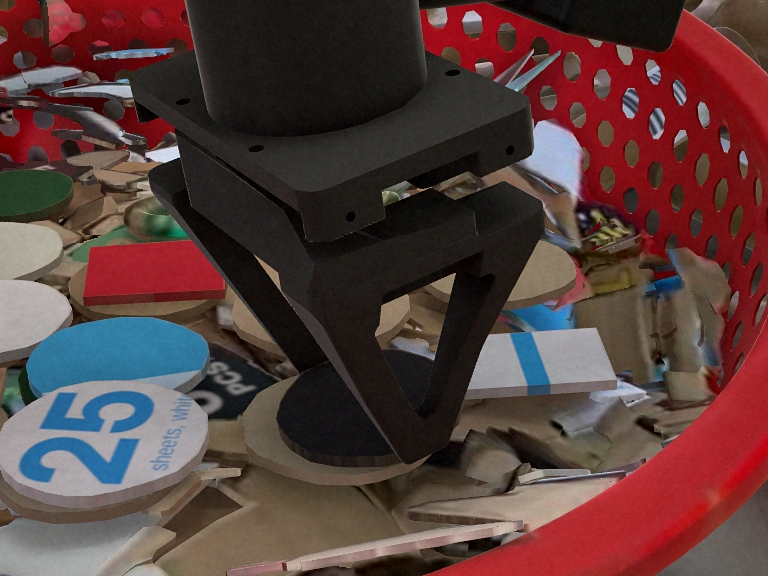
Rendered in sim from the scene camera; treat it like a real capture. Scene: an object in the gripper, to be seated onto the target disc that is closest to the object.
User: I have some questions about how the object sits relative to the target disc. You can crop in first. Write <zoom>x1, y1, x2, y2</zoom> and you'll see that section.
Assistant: <zoom>50, 126, 500, 576</zoom>
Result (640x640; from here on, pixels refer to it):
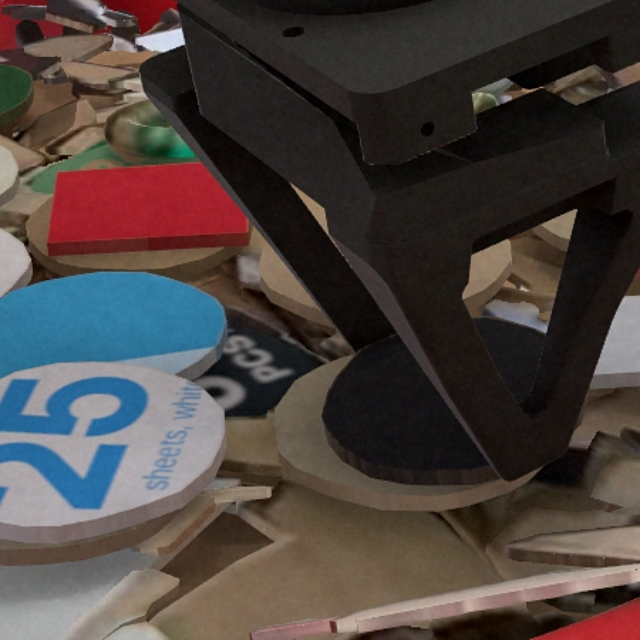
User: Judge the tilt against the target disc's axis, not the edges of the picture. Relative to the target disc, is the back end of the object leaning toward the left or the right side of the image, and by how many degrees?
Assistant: Toward the left side, 6 degrees
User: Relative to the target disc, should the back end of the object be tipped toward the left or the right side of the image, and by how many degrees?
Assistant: Toward the right side, 6 degrees
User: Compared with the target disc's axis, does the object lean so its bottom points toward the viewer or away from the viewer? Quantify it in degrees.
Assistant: 3° away
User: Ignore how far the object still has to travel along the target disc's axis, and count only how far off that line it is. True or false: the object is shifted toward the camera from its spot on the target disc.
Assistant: True
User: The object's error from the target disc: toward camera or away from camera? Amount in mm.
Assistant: Toward camera, 3.1 mm.
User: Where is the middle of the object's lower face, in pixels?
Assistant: [455, 405]
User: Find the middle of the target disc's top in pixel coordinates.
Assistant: [418, 413]
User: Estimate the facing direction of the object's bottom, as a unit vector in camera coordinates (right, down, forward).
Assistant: [0.12, 0.86, 0.50]
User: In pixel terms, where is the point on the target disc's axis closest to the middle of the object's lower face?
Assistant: [418, 398]
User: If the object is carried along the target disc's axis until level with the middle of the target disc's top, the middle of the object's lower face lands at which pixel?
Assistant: [456, 420]
